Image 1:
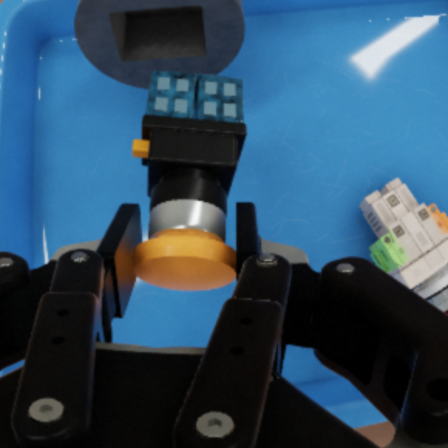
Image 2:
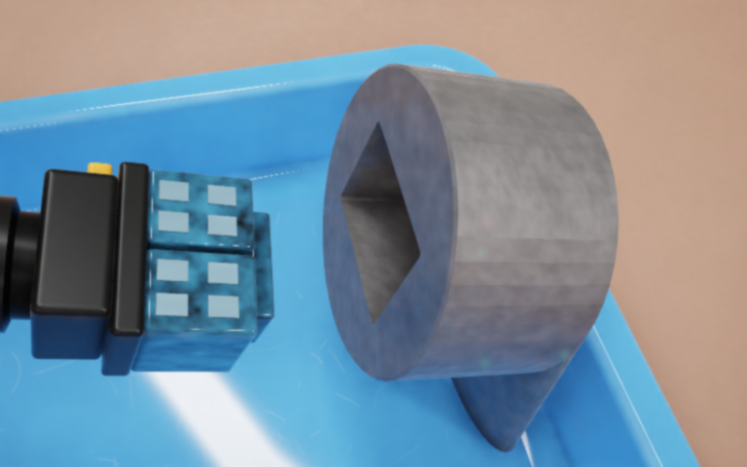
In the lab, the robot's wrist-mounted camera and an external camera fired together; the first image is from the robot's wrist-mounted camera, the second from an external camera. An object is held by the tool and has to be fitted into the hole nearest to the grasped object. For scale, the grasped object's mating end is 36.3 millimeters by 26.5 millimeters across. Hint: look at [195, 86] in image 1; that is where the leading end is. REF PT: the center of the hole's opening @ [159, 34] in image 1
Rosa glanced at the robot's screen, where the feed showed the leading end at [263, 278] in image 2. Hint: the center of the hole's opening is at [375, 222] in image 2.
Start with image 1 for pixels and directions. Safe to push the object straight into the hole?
Not yet. Swing the object's back end 4° right, pivoting on its leading end. Twist it 10° counterclockwise, as seen from its back end. Shift the object 15 mm left. Then slide it straight in.

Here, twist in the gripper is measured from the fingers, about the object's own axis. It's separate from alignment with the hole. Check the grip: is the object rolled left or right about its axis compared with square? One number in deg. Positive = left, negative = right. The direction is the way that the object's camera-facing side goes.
-9

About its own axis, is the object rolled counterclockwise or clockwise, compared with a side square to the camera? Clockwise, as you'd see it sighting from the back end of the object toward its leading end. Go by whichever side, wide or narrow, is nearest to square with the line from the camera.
Clockwise

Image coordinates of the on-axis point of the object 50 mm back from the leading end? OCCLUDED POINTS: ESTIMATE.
[188, 197]

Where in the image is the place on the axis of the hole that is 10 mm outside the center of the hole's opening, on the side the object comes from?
[158, 50]

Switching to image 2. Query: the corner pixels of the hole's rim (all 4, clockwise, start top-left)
[378, 119], [421, 254], [372, 325], [340, 197]

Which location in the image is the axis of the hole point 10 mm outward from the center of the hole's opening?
[337, 221]

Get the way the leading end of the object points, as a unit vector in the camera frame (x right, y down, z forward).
[0.92, 0.08, 0.37]

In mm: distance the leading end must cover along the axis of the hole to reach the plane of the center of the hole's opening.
30 mm

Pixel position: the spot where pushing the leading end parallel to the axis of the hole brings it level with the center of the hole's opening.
[388, 278]

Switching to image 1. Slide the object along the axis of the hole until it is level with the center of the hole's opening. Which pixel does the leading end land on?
[193, 35]

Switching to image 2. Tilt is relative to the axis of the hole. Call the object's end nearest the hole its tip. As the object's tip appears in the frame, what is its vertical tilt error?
Tip tilted down

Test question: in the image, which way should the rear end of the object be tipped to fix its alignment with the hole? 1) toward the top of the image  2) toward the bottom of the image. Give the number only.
2

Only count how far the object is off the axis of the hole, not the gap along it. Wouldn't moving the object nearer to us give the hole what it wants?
No

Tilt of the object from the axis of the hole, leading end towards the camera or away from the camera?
Towards

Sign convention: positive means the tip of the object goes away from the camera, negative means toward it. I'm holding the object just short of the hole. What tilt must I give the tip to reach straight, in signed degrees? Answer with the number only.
2
